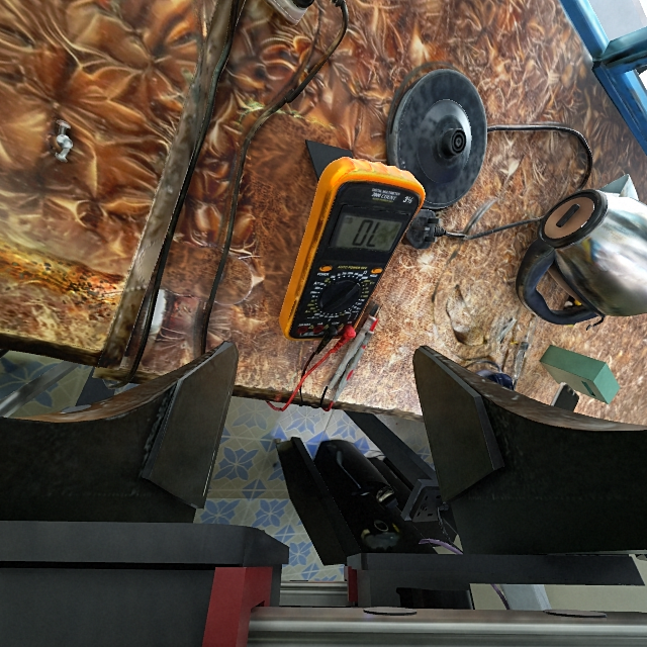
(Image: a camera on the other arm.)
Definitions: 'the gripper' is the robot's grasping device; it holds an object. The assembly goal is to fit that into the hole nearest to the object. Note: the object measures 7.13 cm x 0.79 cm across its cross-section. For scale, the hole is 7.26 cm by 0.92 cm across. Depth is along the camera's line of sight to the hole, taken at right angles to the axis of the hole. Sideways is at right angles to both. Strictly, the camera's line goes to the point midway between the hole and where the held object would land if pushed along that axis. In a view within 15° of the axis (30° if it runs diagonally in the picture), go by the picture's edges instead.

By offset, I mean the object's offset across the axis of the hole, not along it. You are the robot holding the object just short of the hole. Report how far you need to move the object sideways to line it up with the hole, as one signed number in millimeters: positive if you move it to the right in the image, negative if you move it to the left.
+22.2 mm

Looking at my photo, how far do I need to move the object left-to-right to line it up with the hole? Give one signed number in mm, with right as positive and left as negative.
+22.2 mm

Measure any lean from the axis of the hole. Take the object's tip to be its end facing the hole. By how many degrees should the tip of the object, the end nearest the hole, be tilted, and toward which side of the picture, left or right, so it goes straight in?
6.0° to the right

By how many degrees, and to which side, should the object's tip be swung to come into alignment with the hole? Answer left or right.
6.0 degrees, right

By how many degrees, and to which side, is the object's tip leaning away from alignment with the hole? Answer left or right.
6.0 degrees, left

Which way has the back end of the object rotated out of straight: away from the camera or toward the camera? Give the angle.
Toward the camera, 2.7°
